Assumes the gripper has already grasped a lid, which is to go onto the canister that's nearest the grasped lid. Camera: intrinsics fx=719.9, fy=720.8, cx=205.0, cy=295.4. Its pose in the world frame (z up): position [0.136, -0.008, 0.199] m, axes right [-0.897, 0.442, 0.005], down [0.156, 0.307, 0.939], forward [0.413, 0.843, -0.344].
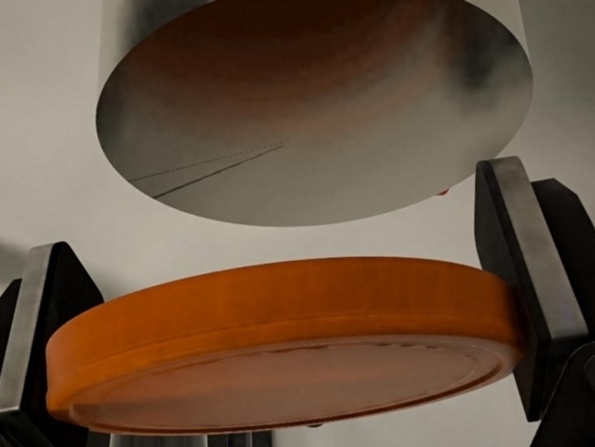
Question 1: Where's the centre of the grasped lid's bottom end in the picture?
(275, 341)
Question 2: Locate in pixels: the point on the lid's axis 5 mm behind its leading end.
(278, 369)
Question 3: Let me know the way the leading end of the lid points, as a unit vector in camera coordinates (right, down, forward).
[-0.09, -0.94, 0.32]
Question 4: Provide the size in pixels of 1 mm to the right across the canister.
5.8
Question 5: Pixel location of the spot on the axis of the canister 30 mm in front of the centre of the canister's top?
(316, 299)
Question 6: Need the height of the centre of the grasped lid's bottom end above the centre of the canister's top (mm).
33.9
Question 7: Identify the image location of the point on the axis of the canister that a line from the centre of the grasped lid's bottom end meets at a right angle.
(317, 322)
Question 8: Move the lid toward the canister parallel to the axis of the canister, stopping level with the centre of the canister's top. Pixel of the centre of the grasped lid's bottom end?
(268, 166)
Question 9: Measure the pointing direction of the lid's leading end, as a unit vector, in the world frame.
[0.07, -0.06, -1.00]
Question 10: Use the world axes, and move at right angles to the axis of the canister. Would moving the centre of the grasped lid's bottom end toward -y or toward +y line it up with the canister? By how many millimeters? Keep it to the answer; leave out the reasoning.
6.4 mm -y
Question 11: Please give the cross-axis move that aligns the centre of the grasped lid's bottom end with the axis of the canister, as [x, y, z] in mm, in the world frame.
[-9.6, -6.4, 0.0]
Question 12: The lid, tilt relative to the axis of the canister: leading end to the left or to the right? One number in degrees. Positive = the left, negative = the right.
5
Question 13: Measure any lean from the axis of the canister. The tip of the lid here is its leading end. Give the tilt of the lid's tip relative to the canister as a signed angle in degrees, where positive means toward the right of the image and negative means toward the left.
-5°
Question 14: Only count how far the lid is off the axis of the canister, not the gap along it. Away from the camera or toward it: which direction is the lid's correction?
Toward the camera.
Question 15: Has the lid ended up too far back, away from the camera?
Yes
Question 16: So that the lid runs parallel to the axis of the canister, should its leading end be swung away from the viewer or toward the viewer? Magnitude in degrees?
2° away
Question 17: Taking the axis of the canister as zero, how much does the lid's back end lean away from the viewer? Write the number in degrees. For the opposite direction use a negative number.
2
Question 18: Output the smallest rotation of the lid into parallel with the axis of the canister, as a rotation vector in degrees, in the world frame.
[4, 4, 0]
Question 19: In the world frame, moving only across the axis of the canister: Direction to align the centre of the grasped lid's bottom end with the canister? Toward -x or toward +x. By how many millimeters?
9.6 mm -x
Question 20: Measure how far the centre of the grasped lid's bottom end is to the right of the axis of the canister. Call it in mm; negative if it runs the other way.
-7.1
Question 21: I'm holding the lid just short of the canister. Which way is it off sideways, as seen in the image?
Left.
